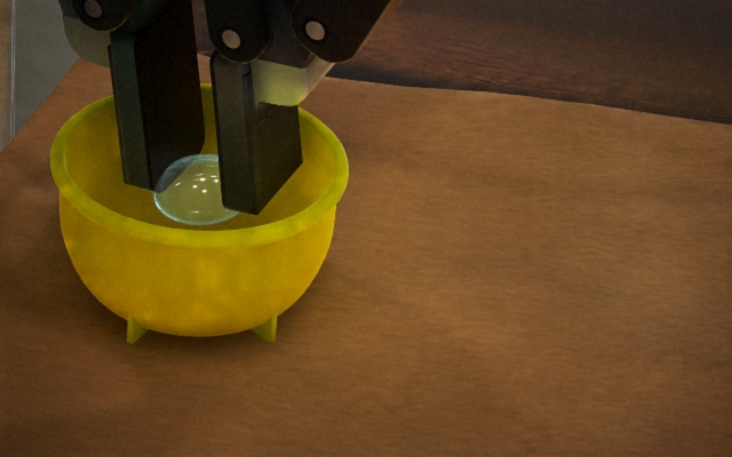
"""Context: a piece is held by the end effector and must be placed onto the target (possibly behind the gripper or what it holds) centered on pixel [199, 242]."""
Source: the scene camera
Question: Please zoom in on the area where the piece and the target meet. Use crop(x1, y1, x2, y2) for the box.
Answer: crop(130, 120, 290, 280)
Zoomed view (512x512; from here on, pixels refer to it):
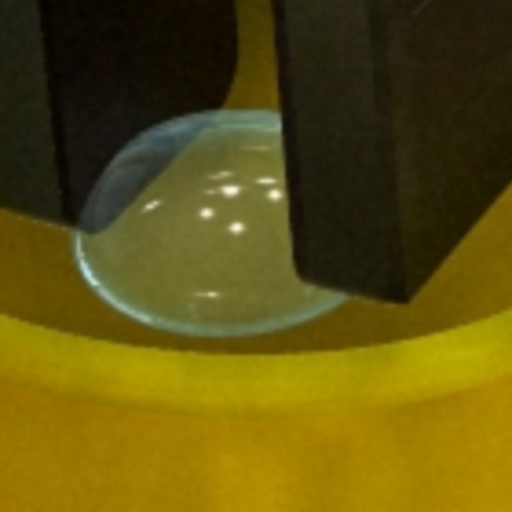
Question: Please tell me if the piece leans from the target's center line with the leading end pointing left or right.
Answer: right
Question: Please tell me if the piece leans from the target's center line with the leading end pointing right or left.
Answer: right
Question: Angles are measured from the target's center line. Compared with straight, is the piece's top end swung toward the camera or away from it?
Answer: The top end is swung toward the camera.
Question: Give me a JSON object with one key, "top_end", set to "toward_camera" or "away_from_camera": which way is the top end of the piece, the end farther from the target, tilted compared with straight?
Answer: {"top_end": "toward_camera"}
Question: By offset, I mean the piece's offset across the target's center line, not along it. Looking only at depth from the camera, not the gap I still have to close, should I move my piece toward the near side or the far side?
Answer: Toward the near side.
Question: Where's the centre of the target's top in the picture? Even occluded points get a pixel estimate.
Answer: (220,392)
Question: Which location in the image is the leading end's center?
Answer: (235,259)
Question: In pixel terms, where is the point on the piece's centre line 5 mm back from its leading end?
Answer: (228,196)
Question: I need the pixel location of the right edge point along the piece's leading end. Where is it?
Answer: (392,251)
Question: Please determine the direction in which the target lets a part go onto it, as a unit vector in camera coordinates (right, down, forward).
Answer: [-0.08, 0.84, 0.54]
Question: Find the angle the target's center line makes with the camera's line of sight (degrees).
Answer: 57 deg
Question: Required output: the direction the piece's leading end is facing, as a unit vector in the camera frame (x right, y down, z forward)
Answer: [0.05, 0.79, 0.61]
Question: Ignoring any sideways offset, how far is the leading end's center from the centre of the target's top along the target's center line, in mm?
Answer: 10 mm
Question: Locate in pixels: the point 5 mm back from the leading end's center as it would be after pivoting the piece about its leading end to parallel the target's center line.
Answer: (239,192)
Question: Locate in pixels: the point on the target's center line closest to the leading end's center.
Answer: (227,264)
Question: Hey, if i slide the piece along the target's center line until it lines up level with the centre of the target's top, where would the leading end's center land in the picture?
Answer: (228,387)
